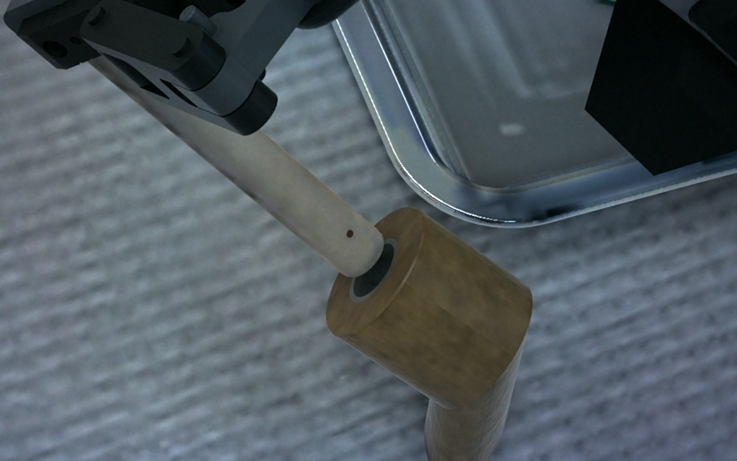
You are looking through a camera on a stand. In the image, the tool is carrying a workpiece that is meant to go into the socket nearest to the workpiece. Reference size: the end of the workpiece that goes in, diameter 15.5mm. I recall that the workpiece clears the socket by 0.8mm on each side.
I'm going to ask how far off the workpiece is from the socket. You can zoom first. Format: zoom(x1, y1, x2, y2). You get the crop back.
zoom(200, 110, 440, 350)
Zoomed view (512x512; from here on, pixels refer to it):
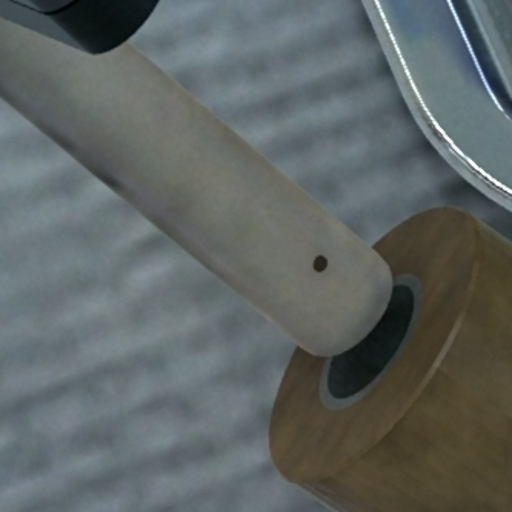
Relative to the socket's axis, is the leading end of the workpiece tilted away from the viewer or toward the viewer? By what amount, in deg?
7 degrees away
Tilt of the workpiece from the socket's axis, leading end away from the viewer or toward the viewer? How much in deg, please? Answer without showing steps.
7 degrees away
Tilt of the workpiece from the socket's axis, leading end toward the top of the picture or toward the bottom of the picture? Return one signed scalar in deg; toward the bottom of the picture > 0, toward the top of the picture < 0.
5
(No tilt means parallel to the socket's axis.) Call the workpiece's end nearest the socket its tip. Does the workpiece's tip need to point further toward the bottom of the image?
No
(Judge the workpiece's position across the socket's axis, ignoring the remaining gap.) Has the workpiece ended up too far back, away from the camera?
Yes
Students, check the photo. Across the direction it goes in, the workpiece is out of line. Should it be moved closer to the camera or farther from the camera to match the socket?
Closer
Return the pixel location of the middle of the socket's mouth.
[370, 341]
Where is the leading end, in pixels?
[355, 314]
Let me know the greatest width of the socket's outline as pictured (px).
134
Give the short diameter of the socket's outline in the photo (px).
53
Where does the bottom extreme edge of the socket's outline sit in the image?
[332, 397]
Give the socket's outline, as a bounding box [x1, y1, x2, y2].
[327, 284, 414, 398]
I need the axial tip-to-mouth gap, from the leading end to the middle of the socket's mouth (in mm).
3.2
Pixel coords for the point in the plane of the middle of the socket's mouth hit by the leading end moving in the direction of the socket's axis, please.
[374, 326]
